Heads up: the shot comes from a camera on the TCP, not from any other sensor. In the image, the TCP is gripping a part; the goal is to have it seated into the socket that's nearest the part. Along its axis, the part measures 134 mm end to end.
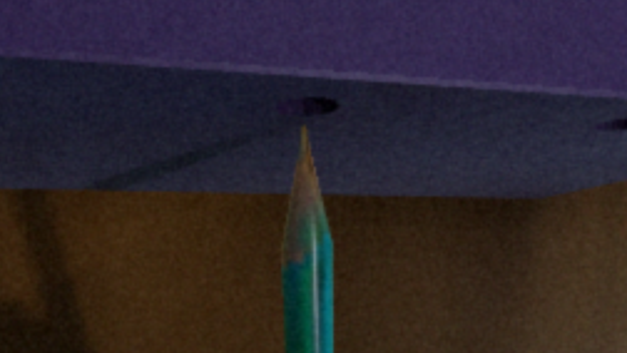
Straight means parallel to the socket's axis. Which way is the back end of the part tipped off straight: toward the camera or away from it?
The back end is tipped away from the camera.

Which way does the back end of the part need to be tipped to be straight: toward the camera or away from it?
The back end needs to be tipped toward the camera.

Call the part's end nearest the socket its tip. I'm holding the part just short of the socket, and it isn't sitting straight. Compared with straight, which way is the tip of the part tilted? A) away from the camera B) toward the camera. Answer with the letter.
B

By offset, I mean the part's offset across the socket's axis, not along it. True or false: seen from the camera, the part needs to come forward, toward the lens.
True
